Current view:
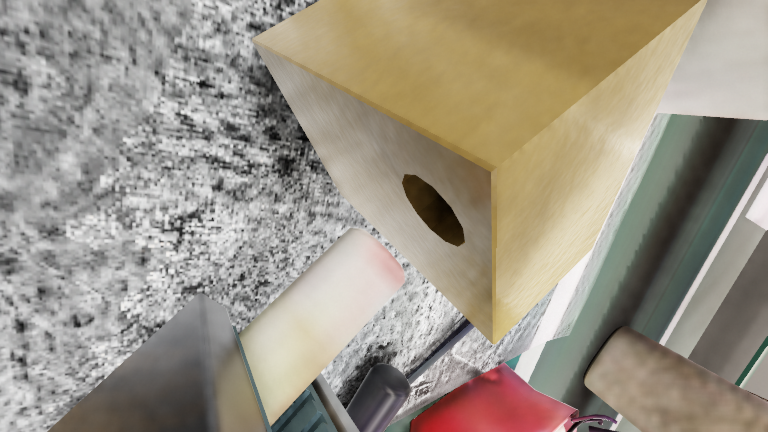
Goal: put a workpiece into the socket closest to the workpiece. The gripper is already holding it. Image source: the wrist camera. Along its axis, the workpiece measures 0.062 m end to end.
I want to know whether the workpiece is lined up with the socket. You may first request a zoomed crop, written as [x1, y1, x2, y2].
[190, 52, 570, 432]
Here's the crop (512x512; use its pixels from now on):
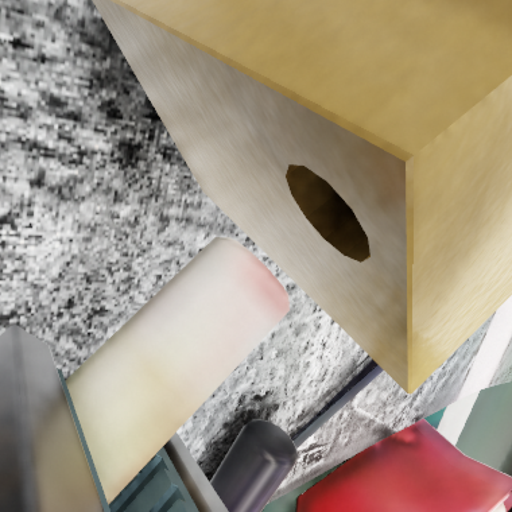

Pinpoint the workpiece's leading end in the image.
(258, 267)

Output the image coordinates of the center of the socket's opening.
(325, 214)

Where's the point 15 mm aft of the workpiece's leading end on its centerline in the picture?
(167, 360)

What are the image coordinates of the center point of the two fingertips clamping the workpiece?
(30, 489)

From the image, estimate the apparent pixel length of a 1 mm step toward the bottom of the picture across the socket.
8.2

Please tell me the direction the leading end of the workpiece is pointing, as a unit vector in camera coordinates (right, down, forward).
[0.70, -0.68, 0.23]

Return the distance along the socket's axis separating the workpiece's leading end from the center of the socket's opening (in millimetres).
10

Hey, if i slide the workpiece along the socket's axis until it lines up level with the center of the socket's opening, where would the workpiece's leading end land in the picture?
(320, 217)

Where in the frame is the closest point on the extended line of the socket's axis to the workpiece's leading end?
(260, 266)

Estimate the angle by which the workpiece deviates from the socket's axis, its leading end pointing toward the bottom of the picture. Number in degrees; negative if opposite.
-6

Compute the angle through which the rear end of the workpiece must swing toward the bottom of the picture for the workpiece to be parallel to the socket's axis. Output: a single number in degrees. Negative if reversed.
-6

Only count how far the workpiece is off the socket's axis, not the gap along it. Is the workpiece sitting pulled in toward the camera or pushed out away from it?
Pushed out away from the camera, 2 mm.

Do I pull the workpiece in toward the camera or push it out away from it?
Pull it in toward the camera, 2 mm.
